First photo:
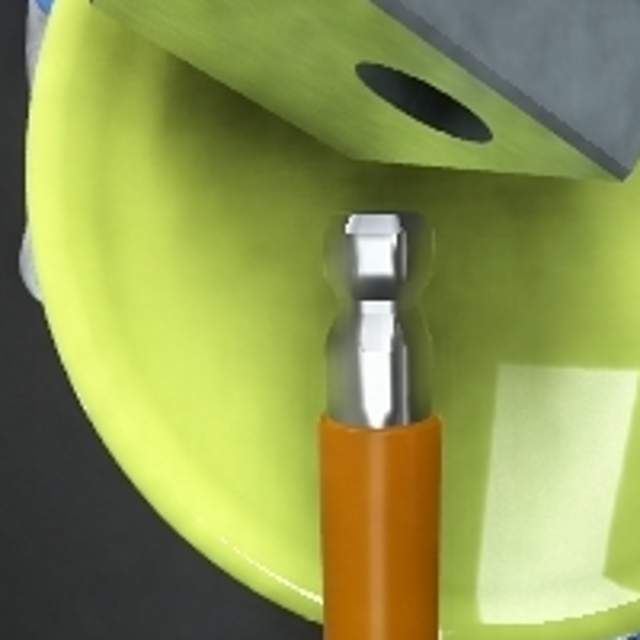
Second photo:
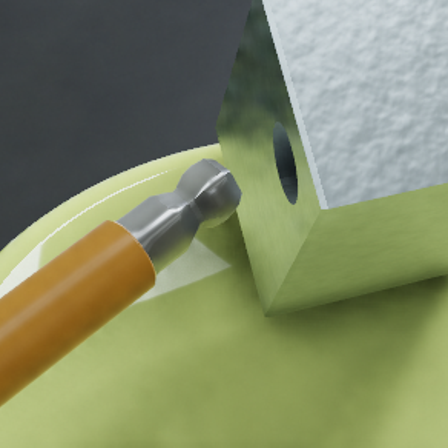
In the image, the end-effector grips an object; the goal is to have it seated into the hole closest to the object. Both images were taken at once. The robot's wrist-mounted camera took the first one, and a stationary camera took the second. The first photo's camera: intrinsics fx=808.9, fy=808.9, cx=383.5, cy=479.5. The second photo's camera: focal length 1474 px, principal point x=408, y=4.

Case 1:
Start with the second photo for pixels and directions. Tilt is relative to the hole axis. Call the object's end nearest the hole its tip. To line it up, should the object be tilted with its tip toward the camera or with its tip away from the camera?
Tilt it 12.7° with its tip toward the camera.
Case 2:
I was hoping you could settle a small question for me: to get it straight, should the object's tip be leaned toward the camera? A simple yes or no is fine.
Yes
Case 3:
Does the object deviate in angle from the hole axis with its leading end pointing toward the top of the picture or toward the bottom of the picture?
up
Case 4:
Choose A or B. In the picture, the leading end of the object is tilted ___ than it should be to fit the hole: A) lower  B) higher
B
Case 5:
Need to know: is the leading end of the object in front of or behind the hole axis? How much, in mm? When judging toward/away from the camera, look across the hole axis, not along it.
0.3 mm behind
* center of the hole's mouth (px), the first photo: x=424, y=104
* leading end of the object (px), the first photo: x=377, y=211
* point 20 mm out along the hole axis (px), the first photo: x=272, y=437
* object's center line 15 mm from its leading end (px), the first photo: x=379, y=467
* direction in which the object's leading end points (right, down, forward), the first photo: [0.00, -0.94, -0.33]
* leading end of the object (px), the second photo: x=226, y=179
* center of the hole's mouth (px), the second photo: x=285, y=163
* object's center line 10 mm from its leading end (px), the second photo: x=145, y=241
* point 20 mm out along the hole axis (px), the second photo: x=79, y=206
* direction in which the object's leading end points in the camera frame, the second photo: [0.69, -0.51, 0.51]
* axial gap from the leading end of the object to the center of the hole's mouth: 5.9 mm
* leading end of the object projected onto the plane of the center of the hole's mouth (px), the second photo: x=285, y=167
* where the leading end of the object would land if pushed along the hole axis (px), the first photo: x=424, y=107
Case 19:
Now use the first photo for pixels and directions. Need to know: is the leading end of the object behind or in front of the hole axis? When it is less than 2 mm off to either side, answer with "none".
none
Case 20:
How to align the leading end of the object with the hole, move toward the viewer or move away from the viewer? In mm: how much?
0.5 mm toward
